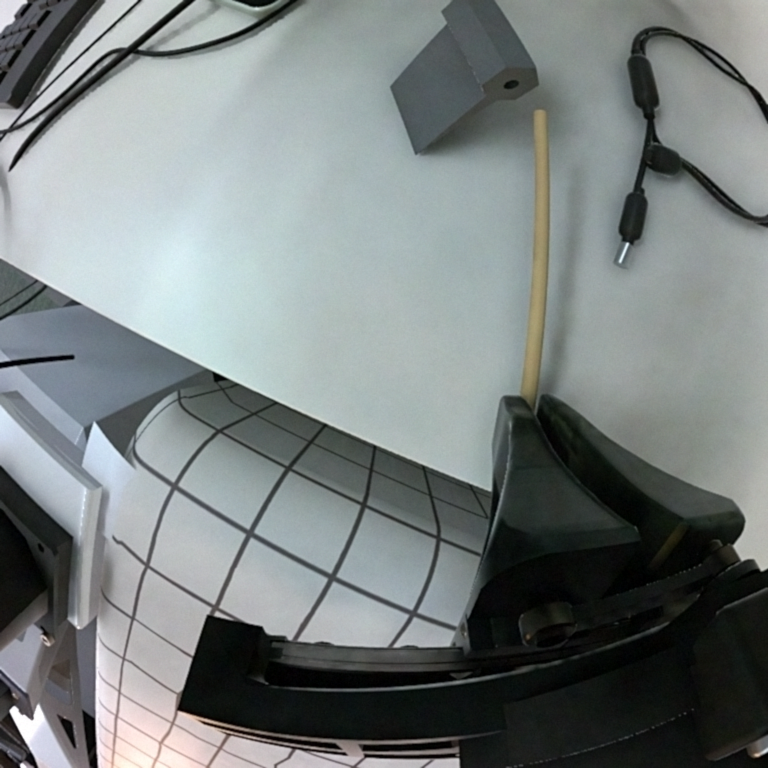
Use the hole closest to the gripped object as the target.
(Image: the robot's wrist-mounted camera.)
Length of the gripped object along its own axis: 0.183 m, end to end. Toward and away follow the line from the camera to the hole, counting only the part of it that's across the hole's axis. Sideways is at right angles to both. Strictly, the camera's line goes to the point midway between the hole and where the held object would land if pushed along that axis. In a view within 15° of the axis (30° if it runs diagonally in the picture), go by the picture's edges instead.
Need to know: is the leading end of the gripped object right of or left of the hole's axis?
Right

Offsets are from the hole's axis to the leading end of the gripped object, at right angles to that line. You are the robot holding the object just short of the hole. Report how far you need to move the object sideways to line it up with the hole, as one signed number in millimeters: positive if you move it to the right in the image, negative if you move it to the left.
-4.4 mm

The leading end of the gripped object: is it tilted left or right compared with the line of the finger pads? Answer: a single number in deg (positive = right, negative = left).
1.4

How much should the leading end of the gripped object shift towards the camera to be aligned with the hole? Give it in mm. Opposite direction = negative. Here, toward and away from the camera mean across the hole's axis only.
7.8

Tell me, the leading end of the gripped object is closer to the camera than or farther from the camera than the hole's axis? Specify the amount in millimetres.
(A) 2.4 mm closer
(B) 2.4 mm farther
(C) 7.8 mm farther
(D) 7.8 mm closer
C

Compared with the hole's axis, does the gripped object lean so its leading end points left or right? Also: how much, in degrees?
Right, 19.4 deg

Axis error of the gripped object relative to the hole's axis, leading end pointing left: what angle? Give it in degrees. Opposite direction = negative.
-19.4
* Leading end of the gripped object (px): (540, 112)
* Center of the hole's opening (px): (511, 84)
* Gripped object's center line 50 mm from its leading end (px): (540, 260)
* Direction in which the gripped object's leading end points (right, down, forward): [0.05, -0.97, -0.23]
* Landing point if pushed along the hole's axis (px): (529, 91)
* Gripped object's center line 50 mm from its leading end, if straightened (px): (595, 257)
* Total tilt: 19.6 deg
